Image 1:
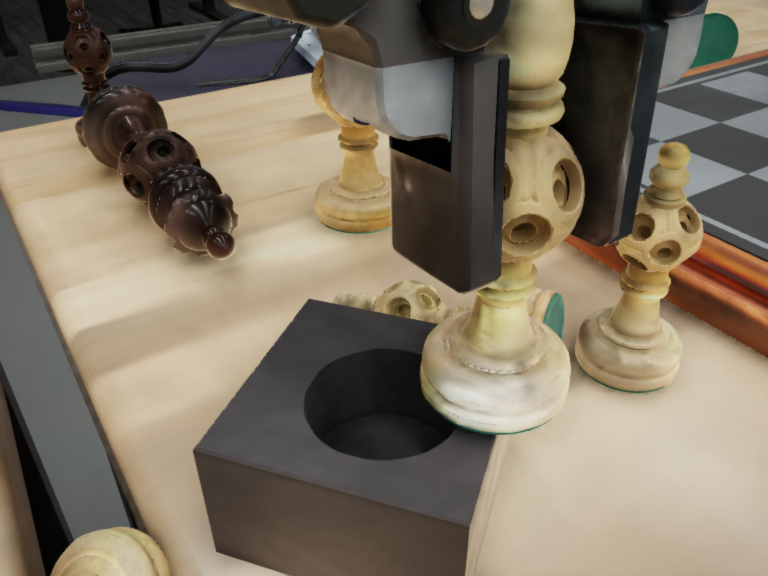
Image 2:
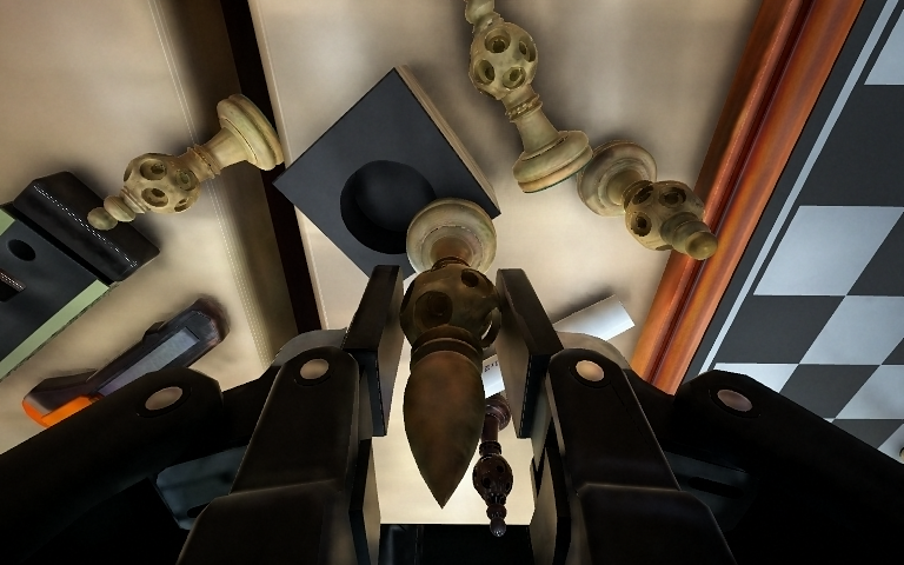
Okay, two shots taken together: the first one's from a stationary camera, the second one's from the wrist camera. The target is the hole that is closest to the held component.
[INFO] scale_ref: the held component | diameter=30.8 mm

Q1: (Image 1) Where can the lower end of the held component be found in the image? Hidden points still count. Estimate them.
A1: (491, 383)

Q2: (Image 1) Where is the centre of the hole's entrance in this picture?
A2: (383, 399)

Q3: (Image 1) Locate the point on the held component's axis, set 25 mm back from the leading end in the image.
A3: (502, 284)

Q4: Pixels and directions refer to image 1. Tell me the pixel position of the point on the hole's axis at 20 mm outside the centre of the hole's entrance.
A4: (382, 321)

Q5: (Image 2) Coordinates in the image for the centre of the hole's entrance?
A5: (389, 210)

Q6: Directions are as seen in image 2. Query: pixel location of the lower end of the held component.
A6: (451, 238)

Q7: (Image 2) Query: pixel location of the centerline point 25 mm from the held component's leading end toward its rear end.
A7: (451, 274)

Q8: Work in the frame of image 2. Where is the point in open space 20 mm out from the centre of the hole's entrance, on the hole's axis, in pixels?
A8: (379, 235)

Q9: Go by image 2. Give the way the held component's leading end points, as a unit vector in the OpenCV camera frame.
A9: [0.00, -0.53, 0.85]

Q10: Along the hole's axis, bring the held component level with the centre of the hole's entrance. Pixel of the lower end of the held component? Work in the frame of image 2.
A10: (451, 237)

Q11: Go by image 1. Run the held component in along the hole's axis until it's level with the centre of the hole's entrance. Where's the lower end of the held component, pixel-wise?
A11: (491, 387)

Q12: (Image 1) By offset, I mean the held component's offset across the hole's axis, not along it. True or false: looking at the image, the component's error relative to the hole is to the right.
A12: True

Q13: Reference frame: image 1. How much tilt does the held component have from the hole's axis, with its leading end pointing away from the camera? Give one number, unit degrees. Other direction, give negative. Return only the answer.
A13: -0.1

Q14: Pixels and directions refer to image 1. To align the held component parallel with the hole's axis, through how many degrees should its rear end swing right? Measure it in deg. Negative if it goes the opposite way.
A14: -0.1

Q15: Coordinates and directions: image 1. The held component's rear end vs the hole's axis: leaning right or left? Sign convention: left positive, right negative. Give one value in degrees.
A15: -0.1

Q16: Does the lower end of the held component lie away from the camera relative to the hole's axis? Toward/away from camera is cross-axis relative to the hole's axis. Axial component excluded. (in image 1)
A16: Yes
